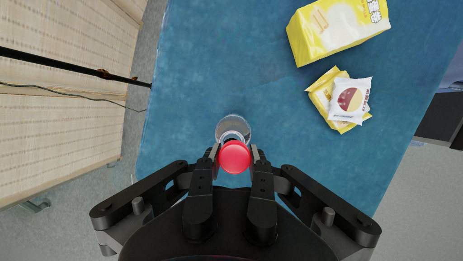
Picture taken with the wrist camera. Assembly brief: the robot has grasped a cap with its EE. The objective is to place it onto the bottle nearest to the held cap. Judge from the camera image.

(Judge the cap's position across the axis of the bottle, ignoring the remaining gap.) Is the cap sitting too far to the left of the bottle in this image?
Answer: No
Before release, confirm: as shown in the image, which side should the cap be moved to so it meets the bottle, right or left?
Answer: Left
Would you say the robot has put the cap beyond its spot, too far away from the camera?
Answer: Yes
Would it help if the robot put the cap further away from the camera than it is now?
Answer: No
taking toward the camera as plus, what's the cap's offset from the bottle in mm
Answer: -2.6 mm
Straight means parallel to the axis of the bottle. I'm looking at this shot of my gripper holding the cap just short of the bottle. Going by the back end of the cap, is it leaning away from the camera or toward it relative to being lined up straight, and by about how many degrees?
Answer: Toward the camera, 6°
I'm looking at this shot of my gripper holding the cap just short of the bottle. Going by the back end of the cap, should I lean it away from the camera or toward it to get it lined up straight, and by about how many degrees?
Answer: Away from the camera, 6°
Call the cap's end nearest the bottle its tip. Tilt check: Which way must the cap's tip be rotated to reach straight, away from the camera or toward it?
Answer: The tip must be rotated 6° toward the camera.
